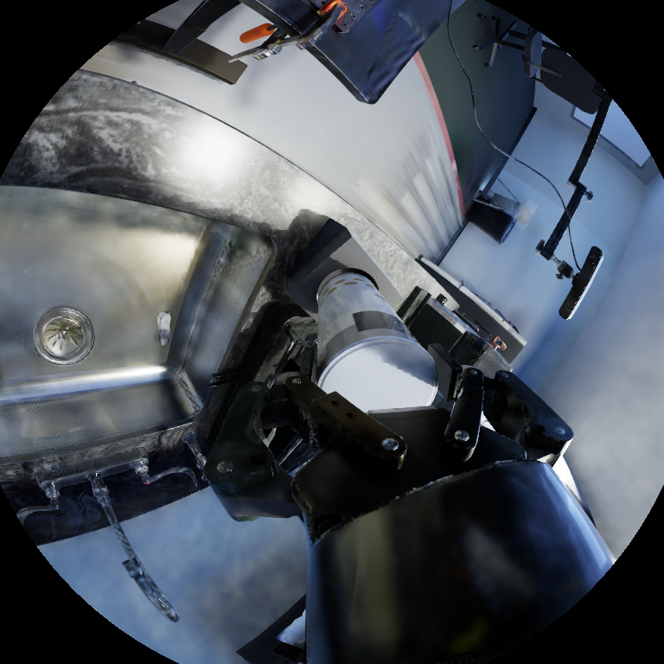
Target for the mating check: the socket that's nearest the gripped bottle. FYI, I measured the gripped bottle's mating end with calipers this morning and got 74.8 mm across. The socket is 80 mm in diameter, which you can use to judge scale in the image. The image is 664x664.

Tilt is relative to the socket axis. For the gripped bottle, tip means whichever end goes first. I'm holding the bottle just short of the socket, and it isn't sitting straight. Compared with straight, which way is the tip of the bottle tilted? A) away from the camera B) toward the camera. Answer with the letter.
A
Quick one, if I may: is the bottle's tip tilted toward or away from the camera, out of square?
Away
